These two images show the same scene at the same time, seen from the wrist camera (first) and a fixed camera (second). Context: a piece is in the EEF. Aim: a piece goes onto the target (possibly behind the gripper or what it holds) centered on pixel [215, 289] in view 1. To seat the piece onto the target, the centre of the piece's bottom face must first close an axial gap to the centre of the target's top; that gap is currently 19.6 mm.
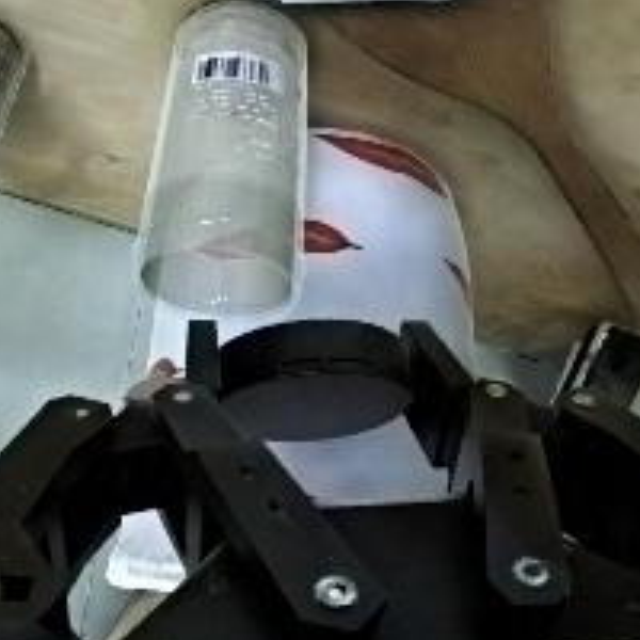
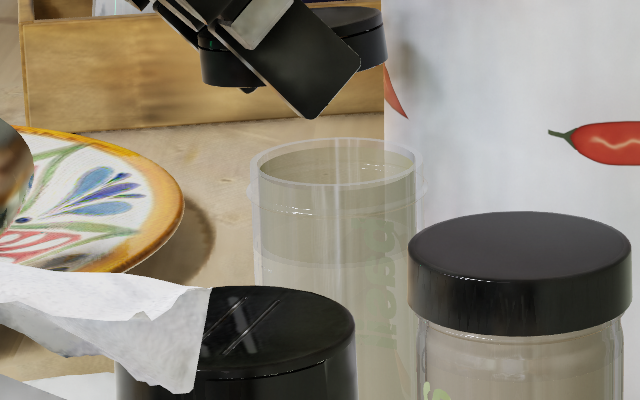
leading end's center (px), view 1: x=308, y=364
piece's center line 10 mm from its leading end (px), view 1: x=310, y=401
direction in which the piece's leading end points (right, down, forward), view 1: [0.01, -0.85, 0.52]
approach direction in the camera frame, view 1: [0.13, -0.87, 0.47]
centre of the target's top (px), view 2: x=336, y=160
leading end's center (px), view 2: x=295, y=69
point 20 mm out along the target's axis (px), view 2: x=333, y=87
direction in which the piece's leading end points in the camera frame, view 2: [0.12, 0.97, 0.21]
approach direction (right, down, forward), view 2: [0.03, 0.95, 0.30]
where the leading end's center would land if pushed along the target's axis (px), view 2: x=297, y=138
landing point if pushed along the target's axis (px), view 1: x=311, y=296
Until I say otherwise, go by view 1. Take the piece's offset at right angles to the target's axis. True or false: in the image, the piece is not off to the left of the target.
True
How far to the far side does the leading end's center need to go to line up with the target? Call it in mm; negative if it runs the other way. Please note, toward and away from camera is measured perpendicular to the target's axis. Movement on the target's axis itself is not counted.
1
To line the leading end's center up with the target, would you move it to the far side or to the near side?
far side
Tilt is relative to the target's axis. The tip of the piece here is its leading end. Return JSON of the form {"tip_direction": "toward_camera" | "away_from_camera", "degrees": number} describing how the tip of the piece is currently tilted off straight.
{"tip_direction": "away_from_camera", "degrees": 3}
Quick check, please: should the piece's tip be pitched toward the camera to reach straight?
Yes
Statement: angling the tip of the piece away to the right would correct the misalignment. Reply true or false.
true
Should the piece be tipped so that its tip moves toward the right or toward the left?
Its tip should move toward the right.
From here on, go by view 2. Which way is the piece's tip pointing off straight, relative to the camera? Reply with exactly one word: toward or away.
toward
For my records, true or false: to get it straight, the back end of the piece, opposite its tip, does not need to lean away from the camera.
True
